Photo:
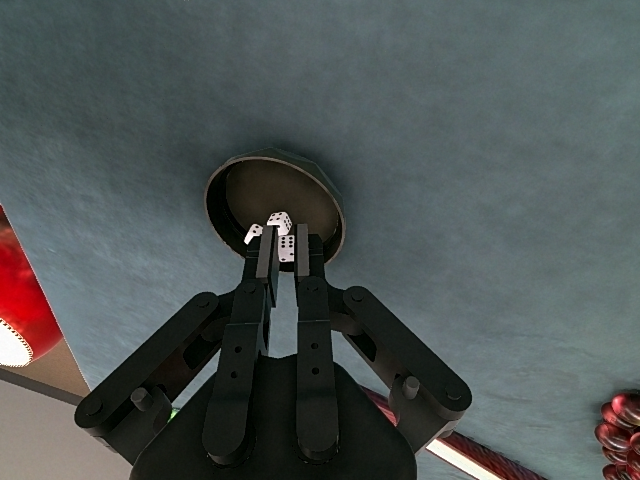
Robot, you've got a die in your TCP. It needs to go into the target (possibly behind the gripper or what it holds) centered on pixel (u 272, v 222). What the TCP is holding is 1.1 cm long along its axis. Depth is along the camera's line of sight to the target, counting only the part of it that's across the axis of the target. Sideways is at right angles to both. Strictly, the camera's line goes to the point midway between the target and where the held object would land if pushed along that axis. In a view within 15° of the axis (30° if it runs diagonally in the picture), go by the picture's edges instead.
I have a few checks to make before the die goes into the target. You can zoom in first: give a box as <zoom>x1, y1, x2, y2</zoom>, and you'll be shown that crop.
<zoom>130, 60, 420, 350</zoom>
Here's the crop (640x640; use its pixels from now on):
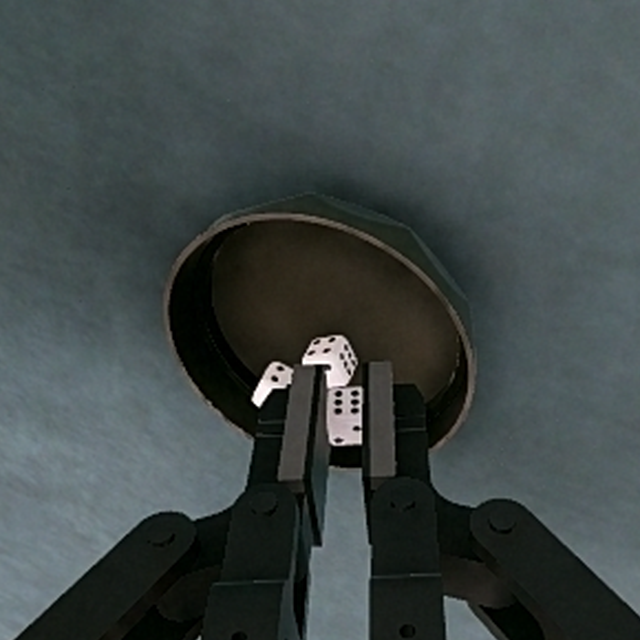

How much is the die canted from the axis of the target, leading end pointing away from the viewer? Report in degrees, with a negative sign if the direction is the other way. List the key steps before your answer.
Leading end at (348, 397)
10 mm back along its center line: (347, 431)
If it were straight, that would be at (336, 425)
The difference has a component of 1.7 px away from the viewer
At about 2.85 px/mm, that's 1.7 / 2.85 = 0.6 mm
Its back end leans asin(0.6 / 10) = 3° that way, so its leading end points toward the viewer
Answer: -3

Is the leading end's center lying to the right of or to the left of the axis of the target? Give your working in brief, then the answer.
Leading end at (348, 397), target at (315, 359)
Gap along the axis ≈ 10.3 mm
Pushed straight in, it lands at (360, 371)
Its miss has a component of 45.6 px to the right
Scale that way ≈ 3.94 px/mm
Offset = 45.6 / 3.94 = 11.6 mm
Answer: Right

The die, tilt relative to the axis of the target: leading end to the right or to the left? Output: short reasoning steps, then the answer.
Leading end at (348, 397)
10 mm back along its center line: (347, 431)
If it were straight, that would be at (336, 425)
The difference has a component of 13.1 px to the right
At about 4.22 px/mm, that's 13.1 / 4.22 = 3.1 mm
Its back end leans asin(3.1 / 10) = 18° that way, so its leading end points to the left
Answer: Left

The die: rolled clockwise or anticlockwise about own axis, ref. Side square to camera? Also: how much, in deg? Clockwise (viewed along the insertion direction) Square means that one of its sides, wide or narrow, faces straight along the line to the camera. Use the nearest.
Anticlockwise, 4°
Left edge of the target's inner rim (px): (170, 290)
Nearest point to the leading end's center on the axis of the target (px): (302, 385)
